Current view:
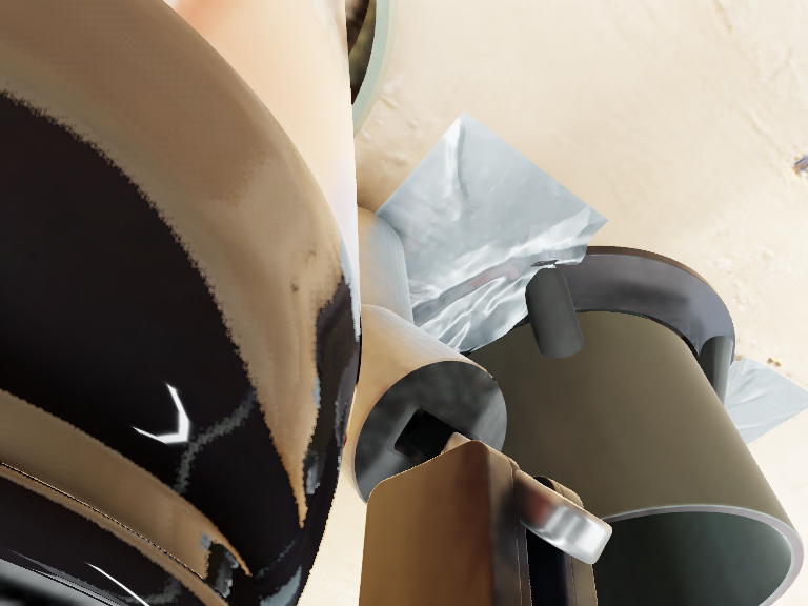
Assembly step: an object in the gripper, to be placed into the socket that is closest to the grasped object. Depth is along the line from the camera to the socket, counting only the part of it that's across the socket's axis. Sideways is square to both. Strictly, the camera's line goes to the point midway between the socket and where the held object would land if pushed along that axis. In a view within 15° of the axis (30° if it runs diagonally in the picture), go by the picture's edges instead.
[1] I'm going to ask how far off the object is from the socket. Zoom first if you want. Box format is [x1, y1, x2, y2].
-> [300, 226, 680, 606]
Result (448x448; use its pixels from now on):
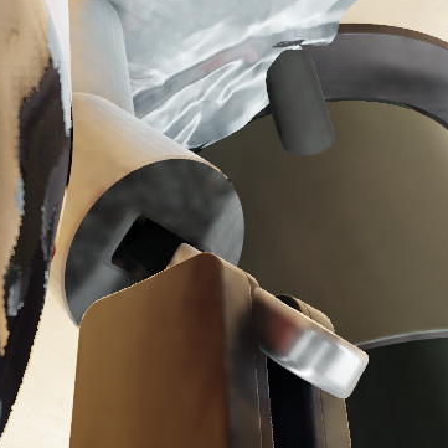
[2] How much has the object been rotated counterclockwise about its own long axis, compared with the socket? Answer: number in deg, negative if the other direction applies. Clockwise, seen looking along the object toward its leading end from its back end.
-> -1
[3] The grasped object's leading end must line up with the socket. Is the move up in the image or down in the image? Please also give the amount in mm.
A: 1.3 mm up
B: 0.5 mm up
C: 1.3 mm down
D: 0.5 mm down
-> C
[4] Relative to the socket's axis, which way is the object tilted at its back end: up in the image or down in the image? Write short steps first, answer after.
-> Leading end at (191, 270)
20 mm back along its center line: (302, 343)
If it were straight, that would be at (297, 359)
The difference has a component of 15.5 px up in the image
At about 9.78 px/mm, that's 15.5 / 9.78 = 1.6 mm
Its back end leans asin(1.6 / 20) = 5° that way, so its leading end points down in the image
So: up
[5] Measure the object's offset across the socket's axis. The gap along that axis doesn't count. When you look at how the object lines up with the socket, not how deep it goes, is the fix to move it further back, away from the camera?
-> Yes
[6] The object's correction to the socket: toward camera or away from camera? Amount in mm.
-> Away from camera, 4.0 mm.
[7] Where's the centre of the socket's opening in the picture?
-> (159, 256)
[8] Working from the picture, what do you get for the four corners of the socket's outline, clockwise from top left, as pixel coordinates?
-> (139, 213), (207, 251), (178, 297), (108, 261)
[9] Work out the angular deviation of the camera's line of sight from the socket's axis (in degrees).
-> 42 degrees
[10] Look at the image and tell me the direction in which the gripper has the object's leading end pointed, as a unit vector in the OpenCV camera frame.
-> [-0.50, -0.19, 0.85]
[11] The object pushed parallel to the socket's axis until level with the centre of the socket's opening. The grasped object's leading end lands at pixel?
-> (148, 234)
